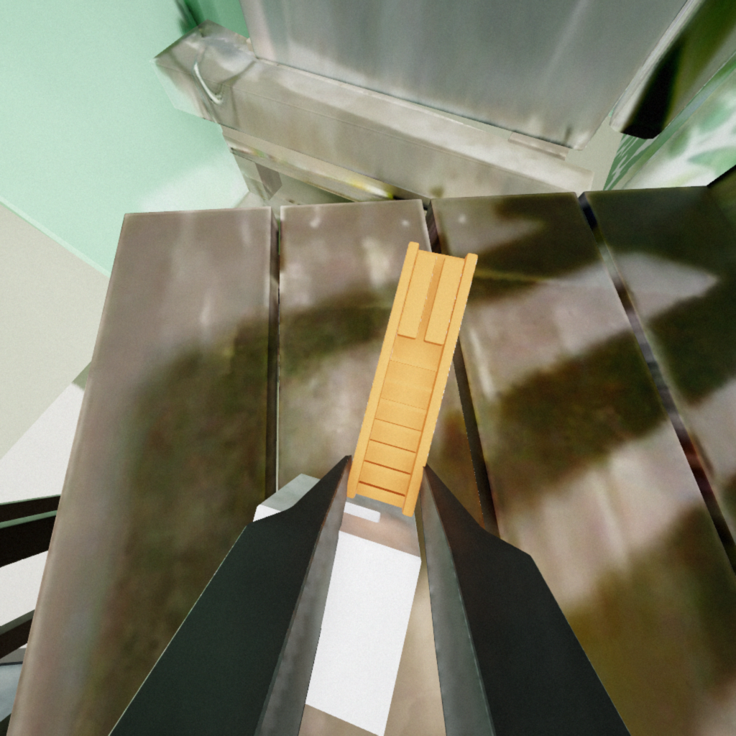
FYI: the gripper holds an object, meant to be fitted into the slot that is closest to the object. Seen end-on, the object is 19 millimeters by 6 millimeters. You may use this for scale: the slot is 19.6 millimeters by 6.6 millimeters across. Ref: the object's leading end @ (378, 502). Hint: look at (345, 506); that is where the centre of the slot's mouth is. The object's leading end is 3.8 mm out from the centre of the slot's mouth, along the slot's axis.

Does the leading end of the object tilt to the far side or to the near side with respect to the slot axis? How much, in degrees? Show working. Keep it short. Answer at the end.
If it were straight, the object would be seen about 70° from end-on
It's seen about 66° from end-on
Its rear end leans 70 - 66 = 4° to the near side, so its leading end points to the far side
Final answer: 4 degrees to the far side

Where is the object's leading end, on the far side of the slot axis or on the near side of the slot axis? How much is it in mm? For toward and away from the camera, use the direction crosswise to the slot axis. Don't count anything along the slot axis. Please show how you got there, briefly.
Leading end at (378, 502), slot at (345, 506)
Gap along the axis ≈ 3.8 mm
Pushed straight in, it lands at (374, 516)
Its miss has a component of 0.9 px to the near side
Scale that way ≈ 1.58 px/mm
Offset = 0.9 / 1.58 = 0.6 mm
Final answer: 0.6 mm to the near side

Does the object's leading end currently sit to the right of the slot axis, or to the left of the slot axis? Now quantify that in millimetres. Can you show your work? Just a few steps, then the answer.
Leading end at (378, 502), slot at (345, 506)
Gap along the axis ≈ 3.8 mm
Pushed straight in, it lands at (374, 516)
Its miss has a component of 30.5 px right
Scale that way ≈ 3.64 px/mm
Offset = 30.5 / 3.64 = 8.4 mm
Final answer: 8.4 mm right

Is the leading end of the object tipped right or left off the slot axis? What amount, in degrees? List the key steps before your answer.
Leading end at (378, 502)
50 mm back along its center line: (422, 327)
If it were straight, that would be at (419, 329)
The difference has a component of 2.3 px right
At about 3.53 px/mm, that's 2.3 / 3.53 = 0.7 mm
Its rear end leans asin(0.7 / 50) = 1° that way, so its leading end points left
Final answer: 1 degree left

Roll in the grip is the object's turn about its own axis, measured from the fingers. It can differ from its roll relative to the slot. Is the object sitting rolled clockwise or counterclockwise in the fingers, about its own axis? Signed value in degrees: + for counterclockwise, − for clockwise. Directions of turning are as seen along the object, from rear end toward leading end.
-2
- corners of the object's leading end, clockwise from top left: (347, 487), (411, 507), (412, 518), (343, 496)
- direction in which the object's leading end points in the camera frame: [-0.25, 0.97, -0.03]
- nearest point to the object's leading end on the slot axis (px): (349, 493)
